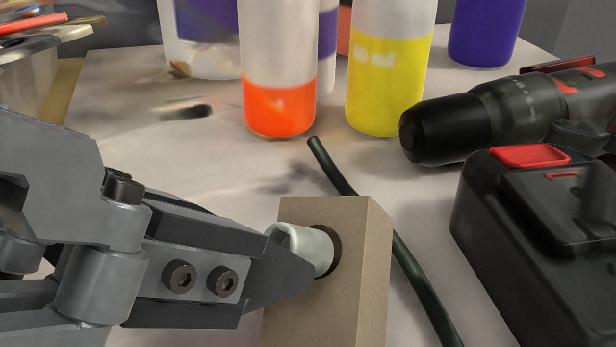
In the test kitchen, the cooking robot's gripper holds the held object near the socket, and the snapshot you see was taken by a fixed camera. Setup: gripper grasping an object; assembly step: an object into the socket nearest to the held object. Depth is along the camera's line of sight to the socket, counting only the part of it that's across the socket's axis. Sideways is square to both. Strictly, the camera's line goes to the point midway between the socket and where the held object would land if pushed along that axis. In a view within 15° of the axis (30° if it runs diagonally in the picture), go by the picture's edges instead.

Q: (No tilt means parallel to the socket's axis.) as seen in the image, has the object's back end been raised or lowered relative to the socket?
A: it's been lowered.
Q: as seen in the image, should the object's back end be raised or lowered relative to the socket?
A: it should be raised.
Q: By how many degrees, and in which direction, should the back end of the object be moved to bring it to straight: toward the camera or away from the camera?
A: 11.4°, toward the camera
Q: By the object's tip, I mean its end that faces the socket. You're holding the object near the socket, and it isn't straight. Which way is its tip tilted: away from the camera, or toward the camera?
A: toward
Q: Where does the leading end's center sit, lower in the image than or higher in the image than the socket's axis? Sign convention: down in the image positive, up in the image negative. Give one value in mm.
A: 0.5
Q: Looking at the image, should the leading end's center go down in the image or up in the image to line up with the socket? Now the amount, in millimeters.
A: Up, 0.5 mm
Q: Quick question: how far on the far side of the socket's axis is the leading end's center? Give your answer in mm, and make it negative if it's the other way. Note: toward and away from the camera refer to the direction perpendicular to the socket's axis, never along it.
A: -1.7
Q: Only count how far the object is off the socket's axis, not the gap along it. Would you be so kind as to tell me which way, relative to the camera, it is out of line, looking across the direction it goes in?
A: Toward the camera
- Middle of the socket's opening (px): [315, 251]
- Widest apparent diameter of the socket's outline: 56 px
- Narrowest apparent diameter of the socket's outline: 50 px
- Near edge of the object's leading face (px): [333, 263]
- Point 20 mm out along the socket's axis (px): [286, 235]
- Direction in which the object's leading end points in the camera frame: [0.63, 0.23, 0.74]
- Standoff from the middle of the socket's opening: 2.3 mm
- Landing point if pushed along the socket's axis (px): [319, 255]
